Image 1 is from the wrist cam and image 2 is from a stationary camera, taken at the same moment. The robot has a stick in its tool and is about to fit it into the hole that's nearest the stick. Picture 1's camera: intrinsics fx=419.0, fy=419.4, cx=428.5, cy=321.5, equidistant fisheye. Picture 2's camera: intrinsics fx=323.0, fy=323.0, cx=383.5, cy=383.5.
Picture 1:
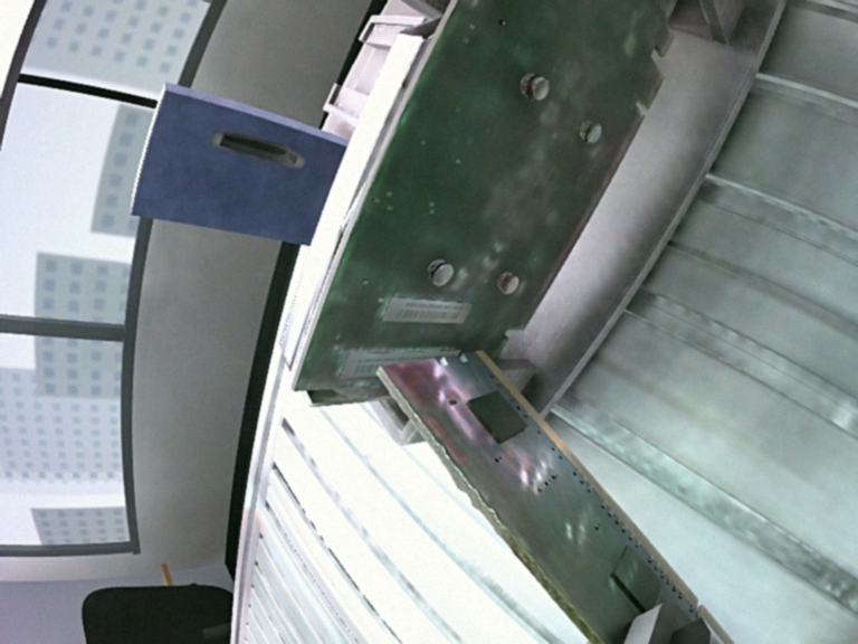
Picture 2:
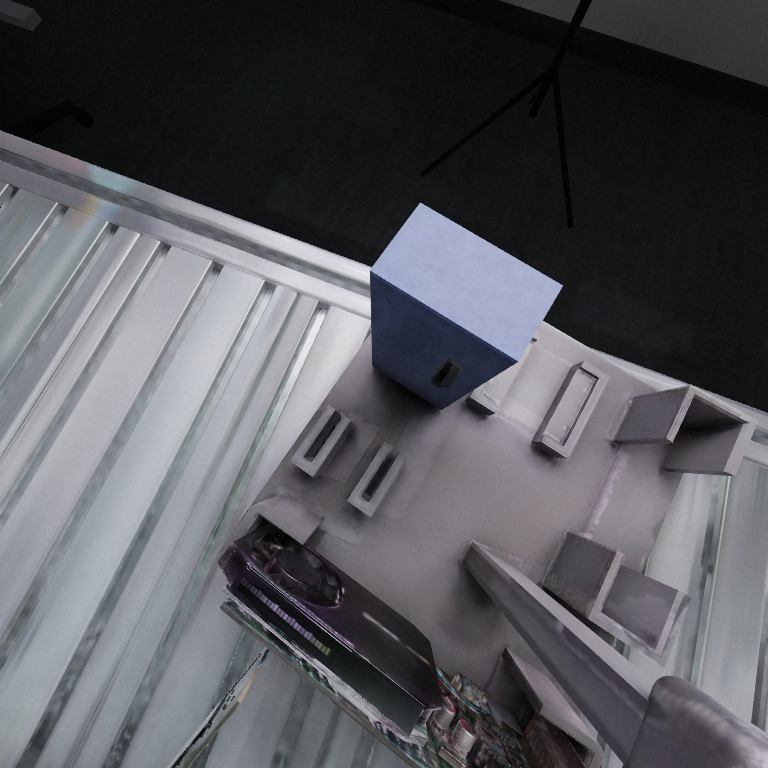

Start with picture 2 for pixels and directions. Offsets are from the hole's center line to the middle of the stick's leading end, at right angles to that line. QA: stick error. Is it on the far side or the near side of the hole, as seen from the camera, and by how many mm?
Far side, 2 mm
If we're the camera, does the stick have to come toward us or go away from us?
toward us
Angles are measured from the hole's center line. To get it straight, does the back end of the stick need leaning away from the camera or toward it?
Toward the camera
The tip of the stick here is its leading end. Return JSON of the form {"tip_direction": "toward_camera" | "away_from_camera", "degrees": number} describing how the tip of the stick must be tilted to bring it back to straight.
{"tip_direction": "away_from_camera", "degrees": 9}
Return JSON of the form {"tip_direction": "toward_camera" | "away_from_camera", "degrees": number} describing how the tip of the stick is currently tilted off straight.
{"tip_direction": "toward_camera", "degrees": 9}
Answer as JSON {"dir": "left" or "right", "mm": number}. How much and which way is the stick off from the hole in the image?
{"dir": "left", "mm": 1}
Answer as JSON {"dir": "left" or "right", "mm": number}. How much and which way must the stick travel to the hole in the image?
{"dir": "right", "mm": 1}
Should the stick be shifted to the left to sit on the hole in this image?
No
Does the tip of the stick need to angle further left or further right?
Further left
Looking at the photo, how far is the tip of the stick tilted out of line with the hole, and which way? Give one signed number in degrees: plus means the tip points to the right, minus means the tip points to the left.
7°
